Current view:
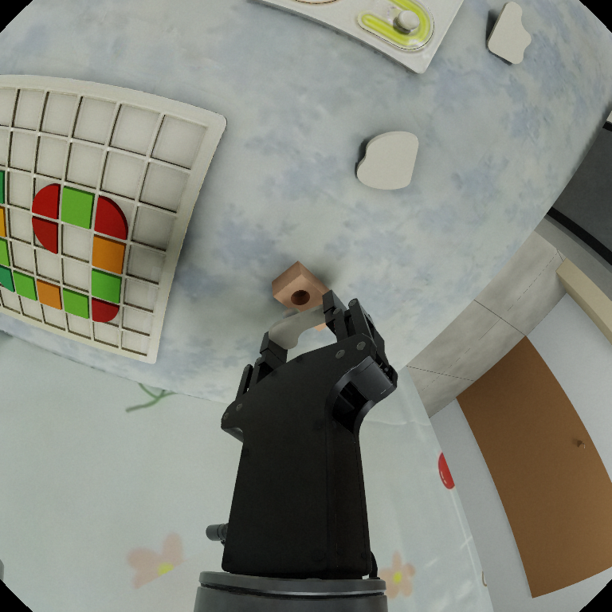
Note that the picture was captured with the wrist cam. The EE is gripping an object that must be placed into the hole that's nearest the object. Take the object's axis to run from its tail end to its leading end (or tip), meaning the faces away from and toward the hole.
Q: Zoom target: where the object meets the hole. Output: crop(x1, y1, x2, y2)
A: crop(240, 250, 340, 350)
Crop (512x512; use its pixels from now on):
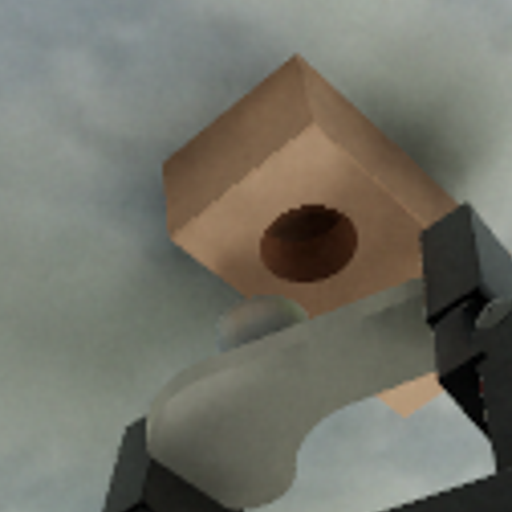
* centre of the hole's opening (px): x=308, y=244
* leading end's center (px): x=260, y=317
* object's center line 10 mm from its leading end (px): x=270, y=371
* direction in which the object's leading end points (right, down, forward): [-0.16, -0.66, 0.73]
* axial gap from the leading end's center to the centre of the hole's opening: 16 mm
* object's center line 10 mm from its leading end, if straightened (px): x=269, y=371
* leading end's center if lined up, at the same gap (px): x=325, y=323
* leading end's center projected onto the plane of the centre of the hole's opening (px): x=247, y=238
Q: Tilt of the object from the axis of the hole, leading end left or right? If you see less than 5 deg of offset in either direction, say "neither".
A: neither
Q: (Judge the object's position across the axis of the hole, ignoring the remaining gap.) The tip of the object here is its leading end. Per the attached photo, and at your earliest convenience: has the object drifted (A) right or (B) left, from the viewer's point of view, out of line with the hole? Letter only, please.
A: B
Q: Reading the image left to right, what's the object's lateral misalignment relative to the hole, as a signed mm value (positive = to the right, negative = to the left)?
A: -8 mm
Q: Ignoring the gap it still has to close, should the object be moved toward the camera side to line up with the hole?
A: No
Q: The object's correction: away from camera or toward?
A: Away from the camera.
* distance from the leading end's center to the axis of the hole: 9 mm
